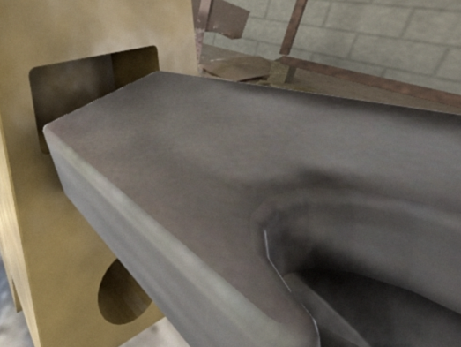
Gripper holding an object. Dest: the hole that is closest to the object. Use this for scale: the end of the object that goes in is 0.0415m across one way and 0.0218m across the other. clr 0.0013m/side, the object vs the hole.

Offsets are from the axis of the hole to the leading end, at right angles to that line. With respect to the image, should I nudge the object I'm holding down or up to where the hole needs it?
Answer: up
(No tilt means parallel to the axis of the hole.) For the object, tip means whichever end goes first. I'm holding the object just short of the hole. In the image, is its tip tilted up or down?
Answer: Up
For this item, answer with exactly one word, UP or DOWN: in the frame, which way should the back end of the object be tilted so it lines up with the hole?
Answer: UP
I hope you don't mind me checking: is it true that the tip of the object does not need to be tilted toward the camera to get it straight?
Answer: Yes
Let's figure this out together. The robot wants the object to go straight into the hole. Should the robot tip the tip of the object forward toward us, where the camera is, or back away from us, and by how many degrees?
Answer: Back away from us, 2 degrees.
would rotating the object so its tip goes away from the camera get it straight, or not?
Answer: yes
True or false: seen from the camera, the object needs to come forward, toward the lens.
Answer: True
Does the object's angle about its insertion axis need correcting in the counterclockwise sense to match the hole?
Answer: No.
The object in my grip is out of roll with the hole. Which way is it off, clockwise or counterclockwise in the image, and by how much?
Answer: Counterclockwise, by 12°.
